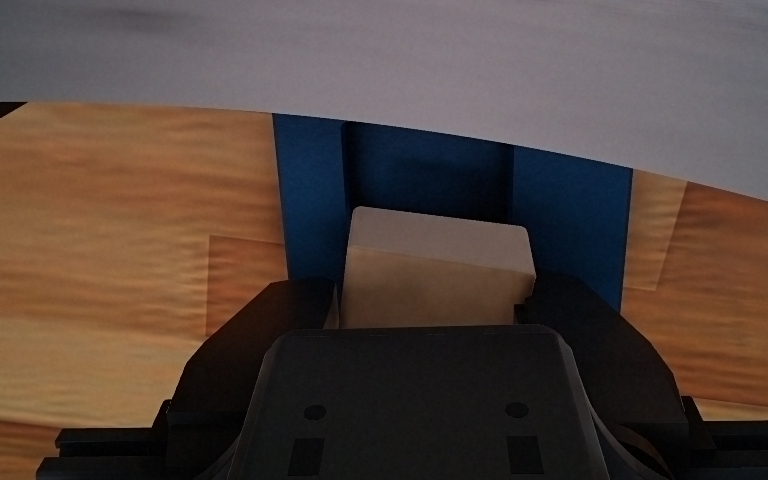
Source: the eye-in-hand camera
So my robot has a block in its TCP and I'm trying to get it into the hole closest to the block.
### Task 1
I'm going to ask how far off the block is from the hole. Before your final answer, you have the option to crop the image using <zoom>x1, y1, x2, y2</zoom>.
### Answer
<zoom>220, 70, 630, 480</zoom>
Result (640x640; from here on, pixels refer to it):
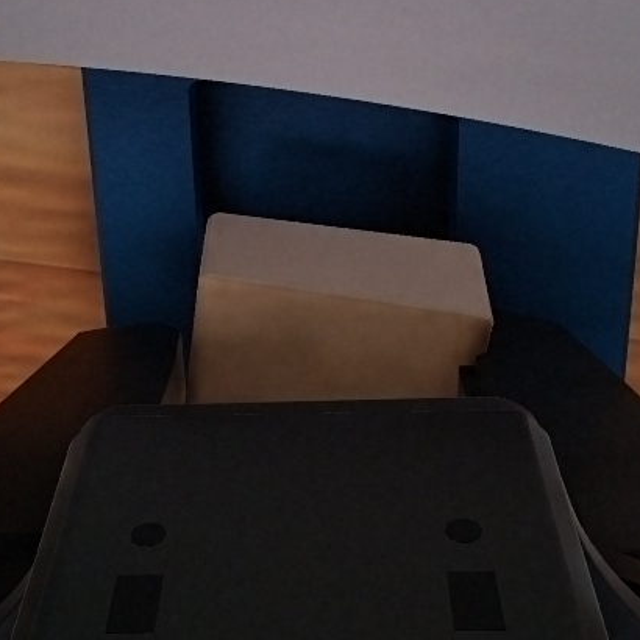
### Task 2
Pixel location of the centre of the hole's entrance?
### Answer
[325, 202]
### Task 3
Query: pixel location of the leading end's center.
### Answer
[325, 336]
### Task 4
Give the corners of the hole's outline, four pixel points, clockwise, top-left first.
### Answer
[187, 81], [460, 73], [453, 316], [202, 321]
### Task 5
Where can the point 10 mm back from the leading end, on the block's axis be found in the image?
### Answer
[325, 389]
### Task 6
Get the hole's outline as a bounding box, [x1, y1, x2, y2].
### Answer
[187, 73, 460, 321]
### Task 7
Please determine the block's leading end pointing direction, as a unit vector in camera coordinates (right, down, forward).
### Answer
[0.04, -0.52, 0.85]
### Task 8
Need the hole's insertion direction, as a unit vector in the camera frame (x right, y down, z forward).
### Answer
[0.03, -0.42, 0.91]
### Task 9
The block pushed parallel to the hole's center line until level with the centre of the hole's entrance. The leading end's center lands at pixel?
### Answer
[323, 281]
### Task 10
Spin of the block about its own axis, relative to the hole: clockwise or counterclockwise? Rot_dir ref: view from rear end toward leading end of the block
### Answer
Clockwise
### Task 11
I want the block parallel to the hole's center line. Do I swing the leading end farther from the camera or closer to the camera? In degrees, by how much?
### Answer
7° farther
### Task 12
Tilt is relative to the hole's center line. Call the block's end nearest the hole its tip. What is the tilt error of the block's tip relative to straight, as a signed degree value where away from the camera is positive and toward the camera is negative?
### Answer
-7°
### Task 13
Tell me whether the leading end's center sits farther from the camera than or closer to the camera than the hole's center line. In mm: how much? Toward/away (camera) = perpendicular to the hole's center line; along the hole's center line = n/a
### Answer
10.4 mm farther
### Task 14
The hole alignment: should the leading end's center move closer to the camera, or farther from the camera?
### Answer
Closer
